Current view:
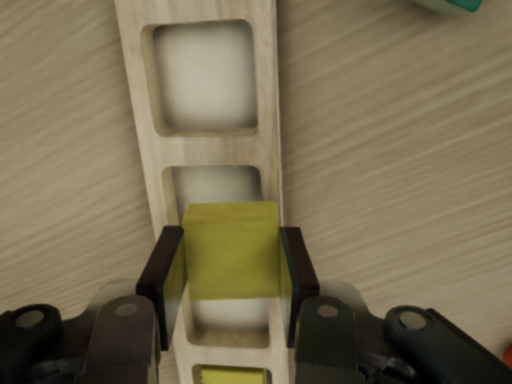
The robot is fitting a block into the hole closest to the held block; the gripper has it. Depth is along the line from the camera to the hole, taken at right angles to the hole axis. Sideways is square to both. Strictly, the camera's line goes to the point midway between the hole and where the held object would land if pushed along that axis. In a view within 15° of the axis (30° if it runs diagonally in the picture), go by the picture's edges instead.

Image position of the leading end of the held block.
(234, 239)
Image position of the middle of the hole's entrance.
(214, 212)
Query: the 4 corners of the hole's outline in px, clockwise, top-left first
(159, 166), (260, 165), (264, 255), (173, 253)
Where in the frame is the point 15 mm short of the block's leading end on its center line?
(232, 260)
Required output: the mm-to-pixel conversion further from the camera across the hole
2.2
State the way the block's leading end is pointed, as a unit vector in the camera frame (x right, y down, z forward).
[-0.02, -0.36, 0.93]
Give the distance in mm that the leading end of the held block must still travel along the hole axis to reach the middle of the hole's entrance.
11.7 mm
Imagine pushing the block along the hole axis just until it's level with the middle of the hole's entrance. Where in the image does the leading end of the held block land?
(239, 224)
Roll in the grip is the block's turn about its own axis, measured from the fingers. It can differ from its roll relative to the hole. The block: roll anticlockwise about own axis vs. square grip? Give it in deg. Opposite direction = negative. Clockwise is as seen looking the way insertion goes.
3
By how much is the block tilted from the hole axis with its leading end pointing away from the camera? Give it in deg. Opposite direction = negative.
4
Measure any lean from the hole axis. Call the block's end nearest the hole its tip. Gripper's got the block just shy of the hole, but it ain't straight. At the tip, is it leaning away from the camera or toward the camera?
Away
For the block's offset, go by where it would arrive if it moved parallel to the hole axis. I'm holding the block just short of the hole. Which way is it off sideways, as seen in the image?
Right.
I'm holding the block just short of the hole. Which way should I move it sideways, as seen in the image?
Left.
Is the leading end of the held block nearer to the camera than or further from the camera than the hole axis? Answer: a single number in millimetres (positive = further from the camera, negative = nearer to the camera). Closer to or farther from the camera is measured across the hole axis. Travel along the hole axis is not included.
0.7
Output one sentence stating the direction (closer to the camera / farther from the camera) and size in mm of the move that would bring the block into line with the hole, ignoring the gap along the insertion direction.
Move it 0.7 mm closer to the camera.
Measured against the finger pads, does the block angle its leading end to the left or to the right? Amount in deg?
0 deg
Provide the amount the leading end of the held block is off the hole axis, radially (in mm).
11.4 mm
